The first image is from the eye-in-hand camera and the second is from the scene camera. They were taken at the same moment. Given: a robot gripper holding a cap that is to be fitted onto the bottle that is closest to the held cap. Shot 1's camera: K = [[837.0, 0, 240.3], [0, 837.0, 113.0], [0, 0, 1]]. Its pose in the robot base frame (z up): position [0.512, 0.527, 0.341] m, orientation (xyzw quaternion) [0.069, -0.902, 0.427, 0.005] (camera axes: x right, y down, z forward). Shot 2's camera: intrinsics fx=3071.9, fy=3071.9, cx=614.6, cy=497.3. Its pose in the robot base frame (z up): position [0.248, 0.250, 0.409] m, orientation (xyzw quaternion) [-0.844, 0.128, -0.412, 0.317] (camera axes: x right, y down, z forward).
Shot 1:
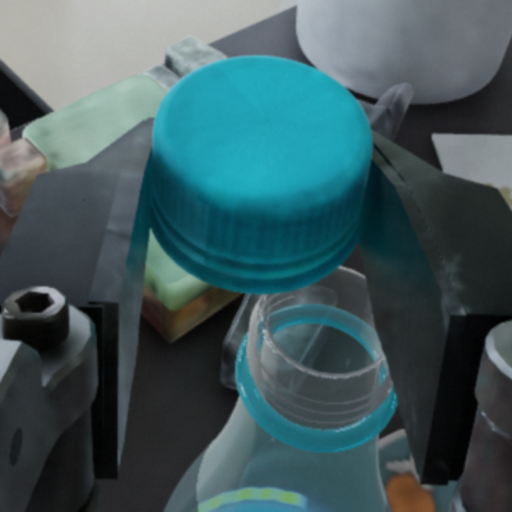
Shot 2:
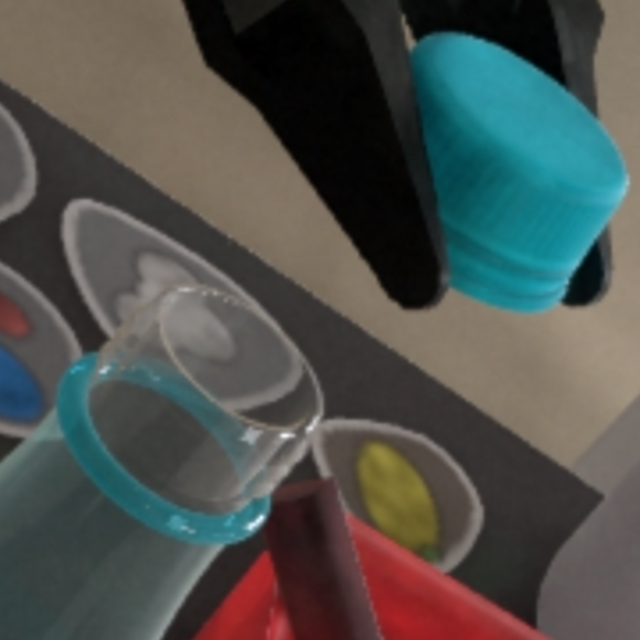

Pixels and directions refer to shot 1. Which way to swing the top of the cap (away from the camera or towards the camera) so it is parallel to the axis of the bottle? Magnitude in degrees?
away, 5°
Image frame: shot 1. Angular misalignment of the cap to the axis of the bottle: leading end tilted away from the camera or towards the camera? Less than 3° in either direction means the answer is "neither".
away
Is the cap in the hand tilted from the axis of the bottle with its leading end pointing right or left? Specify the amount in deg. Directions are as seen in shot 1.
left, 1°
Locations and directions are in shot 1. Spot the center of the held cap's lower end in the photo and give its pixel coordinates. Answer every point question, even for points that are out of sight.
(254, 203)
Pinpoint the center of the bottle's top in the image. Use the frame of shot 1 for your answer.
(329, 319)
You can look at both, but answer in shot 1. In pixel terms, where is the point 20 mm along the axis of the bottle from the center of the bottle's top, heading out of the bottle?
(346, 238)
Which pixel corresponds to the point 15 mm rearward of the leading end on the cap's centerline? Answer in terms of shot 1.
(263, 133)
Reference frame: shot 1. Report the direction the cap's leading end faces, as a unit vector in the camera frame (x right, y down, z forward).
[-0.06, 0.71, 0.70]
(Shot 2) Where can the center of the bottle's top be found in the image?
(238, 359)
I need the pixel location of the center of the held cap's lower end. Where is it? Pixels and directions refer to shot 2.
(446, 222)
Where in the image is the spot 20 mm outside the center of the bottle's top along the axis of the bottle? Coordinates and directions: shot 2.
(336, 244)
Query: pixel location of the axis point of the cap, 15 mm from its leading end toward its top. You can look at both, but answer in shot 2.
(517, 124)
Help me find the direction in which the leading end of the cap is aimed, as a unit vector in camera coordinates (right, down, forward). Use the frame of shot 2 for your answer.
[-0.56, 0.71, 0.42]
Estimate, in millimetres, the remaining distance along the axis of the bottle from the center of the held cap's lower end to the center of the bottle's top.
25.5 mm
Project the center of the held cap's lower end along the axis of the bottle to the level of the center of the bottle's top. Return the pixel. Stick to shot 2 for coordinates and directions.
(322, 365)
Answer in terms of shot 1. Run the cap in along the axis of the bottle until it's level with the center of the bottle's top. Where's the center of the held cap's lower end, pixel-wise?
(243, 310)
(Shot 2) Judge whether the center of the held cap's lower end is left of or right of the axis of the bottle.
right
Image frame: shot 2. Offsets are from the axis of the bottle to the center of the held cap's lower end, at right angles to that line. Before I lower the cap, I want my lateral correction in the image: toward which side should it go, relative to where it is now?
The left.
